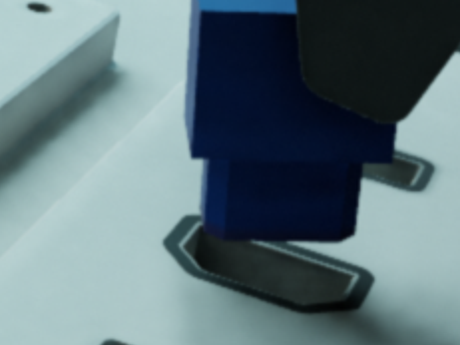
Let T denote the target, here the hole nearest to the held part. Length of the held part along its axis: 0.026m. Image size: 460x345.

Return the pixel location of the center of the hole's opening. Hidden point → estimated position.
(265, 266)
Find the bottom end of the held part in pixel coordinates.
(277, 225)
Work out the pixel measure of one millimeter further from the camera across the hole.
4.2
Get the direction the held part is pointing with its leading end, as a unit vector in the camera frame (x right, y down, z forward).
[-0.03, 0.89, 0.46]
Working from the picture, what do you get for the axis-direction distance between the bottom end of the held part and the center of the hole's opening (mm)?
5
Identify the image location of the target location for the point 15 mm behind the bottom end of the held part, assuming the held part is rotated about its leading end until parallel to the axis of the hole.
(308, 101)
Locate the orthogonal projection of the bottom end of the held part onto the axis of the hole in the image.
(275, 224)
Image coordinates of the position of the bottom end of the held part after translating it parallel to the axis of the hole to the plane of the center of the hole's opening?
(266, 267)
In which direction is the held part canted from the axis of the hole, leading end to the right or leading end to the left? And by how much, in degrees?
8° right
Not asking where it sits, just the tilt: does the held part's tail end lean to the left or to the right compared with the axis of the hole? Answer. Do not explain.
left
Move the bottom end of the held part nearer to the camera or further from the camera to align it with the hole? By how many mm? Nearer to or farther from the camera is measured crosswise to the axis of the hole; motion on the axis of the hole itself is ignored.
0 mm
